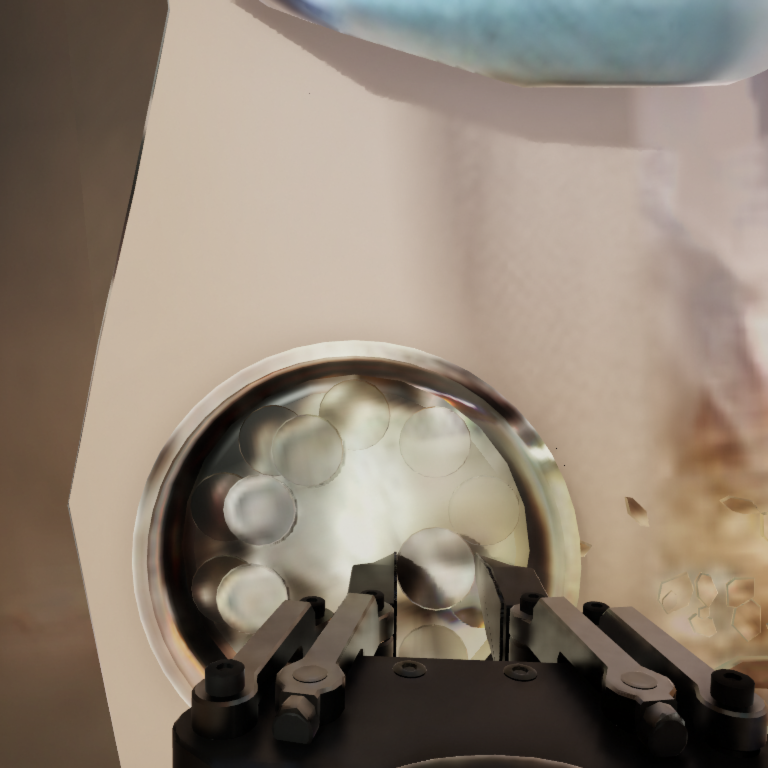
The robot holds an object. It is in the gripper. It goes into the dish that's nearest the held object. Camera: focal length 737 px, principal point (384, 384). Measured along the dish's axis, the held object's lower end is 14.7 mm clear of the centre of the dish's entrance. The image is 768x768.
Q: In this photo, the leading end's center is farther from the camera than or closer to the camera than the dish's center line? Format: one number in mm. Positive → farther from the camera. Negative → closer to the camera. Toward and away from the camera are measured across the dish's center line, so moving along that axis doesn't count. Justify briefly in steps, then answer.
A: Leading end at (435, 568), dish at (354, 565)
Gap along the axis ≈ 14.7 mm
Pushed straight in, it lands at (433, 554)
Its miss has a component of 16.3 px closer to the camera
Scale that way ≈ 2.98 px/mm
Offset = 16.3 / 2.98 = 5.5 mm
So: -5.5
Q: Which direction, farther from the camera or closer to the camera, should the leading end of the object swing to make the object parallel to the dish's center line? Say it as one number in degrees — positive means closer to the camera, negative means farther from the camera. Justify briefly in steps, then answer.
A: Leading end at (435, 568)
10 mm back along its center line: (437, 567)
If it were straight, that would be at (436, 578)
The difference has a component of 11.2 px closer to the camera
At about 3.32 px/mm, that's 11.2 / 3.32 = 3.4 mm
Its back end leans asin(3.4 / 10) = 20° that way, so its leading end points farther from the camera
So: 20
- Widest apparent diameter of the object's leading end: 83 px
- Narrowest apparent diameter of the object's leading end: 80 px
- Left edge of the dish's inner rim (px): (147, 552)
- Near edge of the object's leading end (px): (437, 527)
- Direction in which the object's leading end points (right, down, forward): [0.01, 0.28, 0.96]
